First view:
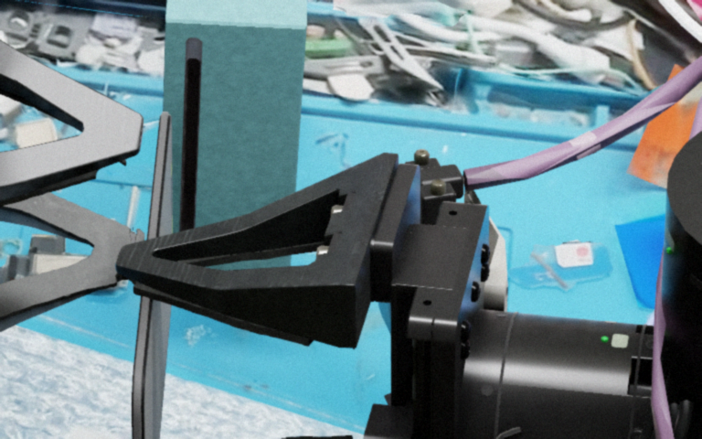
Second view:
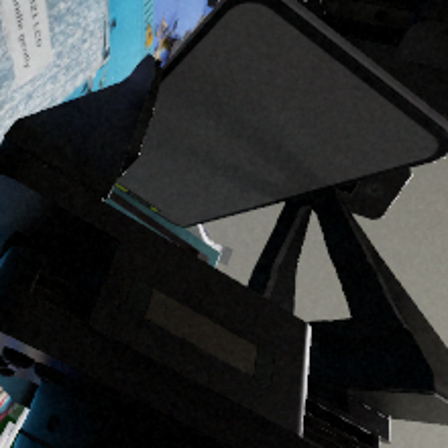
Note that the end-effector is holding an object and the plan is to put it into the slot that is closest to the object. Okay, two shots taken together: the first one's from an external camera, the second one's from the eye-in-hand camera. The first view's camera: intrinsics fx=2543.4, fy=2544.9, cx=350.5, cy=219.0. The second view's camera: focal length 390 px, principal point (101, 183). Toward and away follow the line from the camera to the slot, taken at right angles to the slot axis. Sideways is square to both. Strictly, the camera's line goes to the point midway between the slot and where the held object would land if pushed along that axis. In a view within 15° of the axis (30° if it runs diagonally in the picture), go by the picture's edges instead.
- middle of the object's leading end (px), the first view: (167, 195)
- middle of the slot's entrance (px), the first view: (189, 155)
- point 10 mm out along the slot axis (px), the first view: (188, 173)
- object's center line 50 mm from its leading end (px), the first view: (158, 287)
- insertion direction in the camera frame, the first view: [-0.01, -0.58, 0.81]
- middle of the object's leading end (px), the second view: (132, 195)
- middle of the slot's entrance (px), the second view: (148, 220)
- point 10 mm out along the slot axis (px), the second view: (155, 217)
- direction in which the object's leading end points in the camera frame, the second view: [-0.31, 0.24, 0.92]
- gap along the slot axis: 0.5 mm
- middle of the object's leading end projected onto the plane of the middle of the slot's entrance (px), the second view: (131, 195)
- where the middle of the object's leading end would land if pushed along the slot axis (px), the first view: (167, 194)

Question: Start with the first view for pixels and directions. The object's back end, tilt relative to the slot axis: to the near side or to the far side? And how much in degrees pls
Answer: near side, 1 degree

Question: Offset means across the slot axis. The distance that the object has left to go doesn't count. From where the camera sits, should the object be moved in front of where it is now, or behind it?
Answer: in front

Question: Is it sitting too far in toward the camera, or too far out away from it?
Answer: Too far out away from it

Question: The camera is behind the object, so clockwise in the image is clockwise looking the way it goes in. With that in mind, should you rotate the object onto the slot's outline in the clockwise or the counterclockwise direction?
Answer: Rotate it in the clockwise direction.

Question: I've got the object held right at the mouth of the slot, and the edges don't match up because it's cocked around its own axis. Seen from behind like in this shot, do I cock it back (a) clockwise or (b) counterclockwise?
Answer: a

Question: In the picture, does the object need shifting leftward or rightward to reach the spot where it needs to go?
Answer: It needs shifting rightward.

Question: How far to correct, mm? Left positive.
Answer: -6.2 mm

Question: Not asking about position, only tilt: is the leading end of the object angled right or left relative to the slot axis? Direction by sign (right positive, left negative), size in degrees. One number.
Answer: 1

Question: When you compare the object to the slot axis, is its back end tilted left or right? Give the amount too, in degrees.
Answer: left, 1 degree
